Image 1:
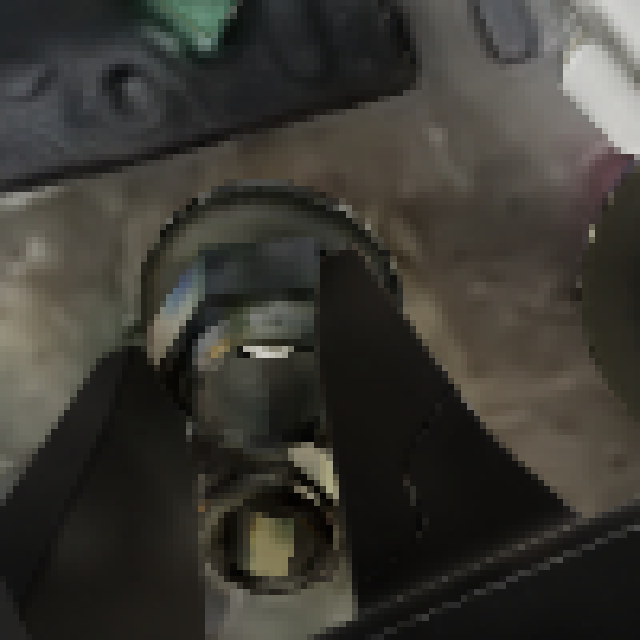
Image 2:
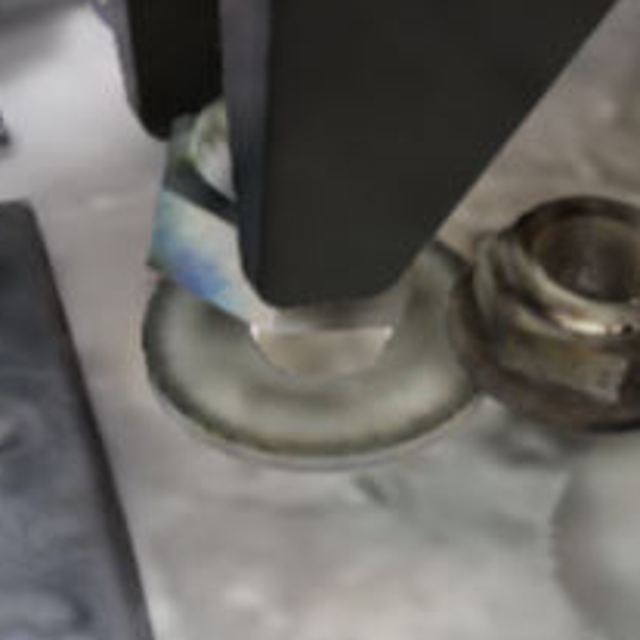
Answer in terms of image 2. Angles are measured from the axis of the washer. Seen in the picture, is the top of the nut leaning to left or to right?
right

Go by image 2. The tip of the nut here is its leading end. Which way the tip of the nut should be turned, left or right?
It should be turned to the right.

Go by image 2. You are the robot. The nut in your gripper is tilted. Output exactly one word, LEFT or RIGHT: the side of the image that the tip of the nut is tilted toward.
LEFT

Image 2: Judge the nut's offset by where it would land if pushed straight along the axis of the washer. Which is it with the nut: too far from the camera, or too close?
Too far from the camera, 0.6 mm.

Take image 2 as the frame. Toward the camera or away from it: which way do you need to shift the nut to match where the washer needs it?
Toward

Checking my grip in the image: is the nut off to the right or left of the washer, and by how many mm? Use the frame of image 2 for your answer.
Left, 3.4 mm

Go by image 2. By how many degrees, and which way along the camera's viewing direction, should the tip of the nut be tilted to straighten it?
12° away from the camera

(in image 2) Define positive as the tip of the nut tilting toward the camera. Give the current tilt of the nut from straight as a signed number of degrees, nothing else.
12
